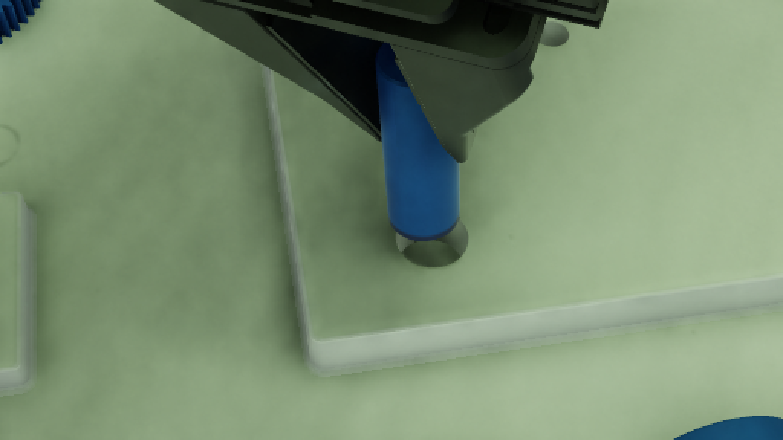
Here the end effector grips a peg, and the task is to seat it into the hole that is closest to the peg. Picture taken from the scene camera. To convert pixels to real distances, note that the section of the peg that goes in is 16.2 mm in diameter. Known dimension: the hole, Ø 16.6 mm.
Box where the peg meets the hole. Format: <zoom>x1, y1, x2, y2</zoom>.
<zoom>250, 80, 530, 360</zoom>
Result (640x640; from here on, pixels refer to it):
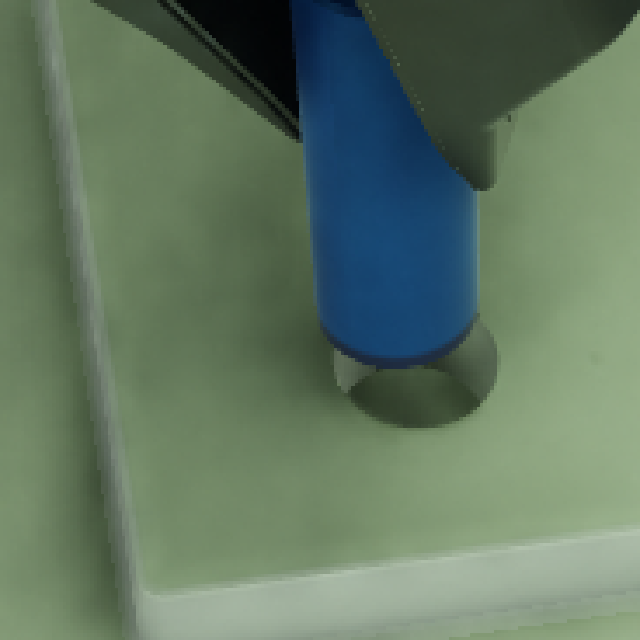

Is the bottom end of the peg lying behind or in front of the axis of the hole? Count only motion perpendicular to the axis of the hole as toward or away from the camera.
in front

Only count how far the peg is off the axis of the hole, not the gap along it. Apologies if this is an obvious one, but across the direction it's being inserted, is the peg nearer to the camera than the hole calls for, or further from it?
nearer

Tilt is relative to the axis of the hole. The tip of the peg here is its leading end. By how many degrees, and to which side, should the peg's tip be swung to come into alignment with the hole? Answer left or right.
4 degrees, left

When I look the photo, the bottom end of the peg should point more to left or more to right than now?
left

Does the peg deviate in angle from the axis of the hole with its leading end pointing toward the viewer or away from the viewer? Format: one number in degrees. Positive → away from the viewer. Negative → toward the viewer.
-3

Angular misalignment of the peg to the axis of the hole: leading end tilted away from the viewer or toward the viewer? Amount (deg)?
3° toward

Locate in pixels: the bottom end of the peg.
(397, 307)

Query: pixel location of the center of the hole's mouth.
(415, 358)

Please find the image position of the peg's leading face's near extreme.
(392, 372)

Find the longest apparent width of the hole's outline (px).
163

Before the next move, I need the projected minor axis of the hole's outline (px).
135

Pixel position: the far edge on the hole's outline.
(419, 291)

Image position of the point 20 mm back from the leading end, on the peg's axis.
(389, 173)

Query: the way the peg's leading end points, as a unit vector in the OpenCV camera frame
[0.06, 0.62, 0.78]

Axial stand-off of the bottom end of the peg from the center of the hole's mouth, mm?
11.5 mm

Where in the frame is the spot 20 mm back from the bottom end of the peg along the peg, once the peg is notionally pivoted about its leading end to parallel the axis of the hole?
(404, 181)

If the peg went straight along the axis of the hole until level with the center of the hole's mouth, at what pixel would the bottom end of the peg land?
(393, 373)
